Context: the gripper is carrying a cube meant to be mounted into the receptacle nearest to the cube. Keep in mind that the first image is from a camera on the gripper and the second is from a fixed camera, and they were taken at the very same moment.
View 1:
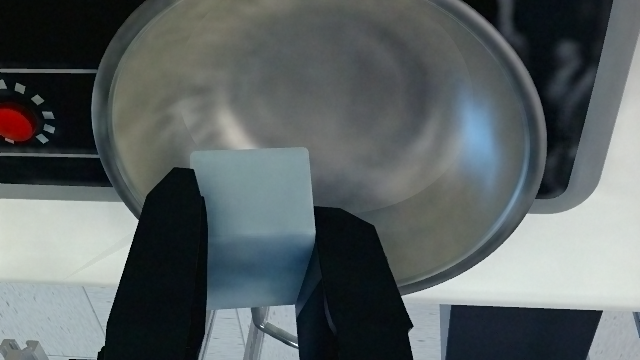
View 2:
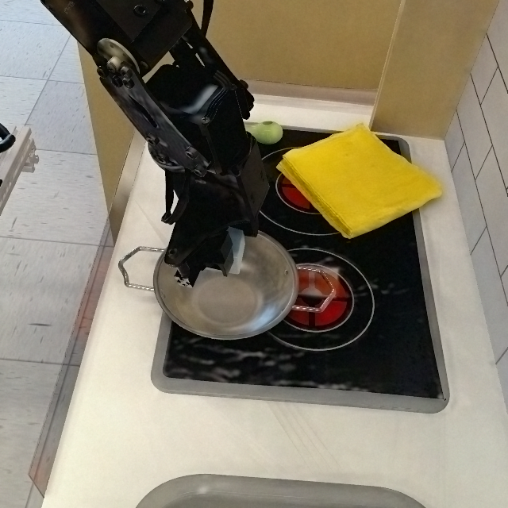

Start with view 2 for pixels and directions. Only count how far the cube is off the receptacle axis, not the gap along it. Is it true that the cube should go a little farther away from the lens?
No
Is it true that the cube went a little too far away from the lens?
Yes
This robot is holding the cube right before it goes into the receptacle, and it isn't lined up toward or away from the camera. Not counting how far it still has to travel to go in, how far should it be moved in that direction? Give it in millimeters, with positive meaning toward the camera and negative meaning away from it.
+13 mm
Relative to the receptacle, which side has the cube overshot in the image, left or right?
Left
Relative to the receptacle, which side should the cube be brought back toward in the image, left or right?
Right
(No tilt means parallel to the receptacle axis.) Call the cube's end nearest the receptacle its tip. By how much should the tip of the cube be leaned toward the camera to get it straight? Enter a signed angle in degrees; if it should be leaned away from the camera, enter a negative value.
11°
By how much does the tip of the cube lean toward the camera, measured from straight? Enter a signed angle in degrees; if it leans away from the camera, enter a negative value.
-11°
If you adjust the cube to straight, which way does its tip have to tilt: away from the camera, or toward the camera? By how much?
Toward the camera, 11 degrees
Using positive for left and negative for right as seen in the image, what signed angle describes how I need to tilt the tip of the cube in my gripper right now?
4°
